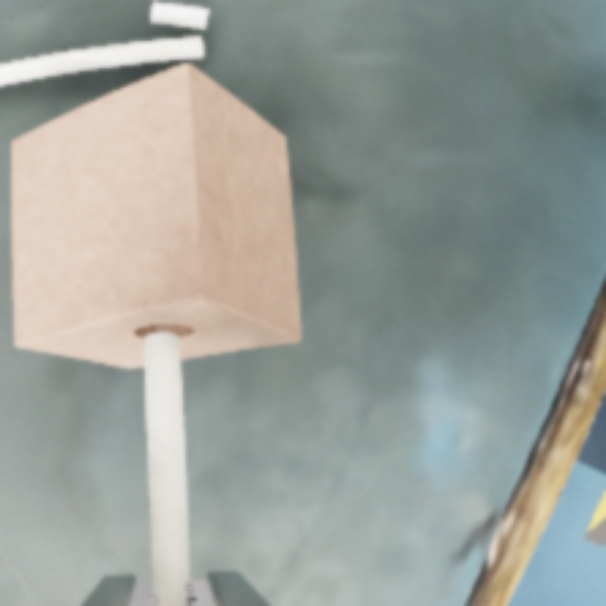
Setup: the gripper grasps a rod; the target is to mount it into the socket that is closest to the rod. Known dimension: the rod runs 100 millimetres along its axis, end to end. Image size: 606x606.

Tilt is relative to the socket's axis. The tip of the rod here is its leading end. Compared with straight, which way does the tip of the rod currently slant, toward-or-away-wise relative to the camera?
Away from the camera

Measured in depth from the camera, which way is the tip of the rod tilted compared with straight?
Away from the camera

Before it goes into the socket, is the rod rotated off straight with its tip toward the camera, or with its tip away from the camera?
It's rotated with its tip away from the camera.

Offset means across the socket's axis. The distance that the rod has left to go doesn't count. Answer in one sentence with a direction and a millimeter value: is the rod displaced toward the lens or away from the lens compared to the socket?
It is displaced 6 mm toward the lens.

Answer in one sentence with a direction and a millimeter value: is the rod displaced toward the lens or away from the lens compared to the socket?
It is displaced 6 mm toward the lens.
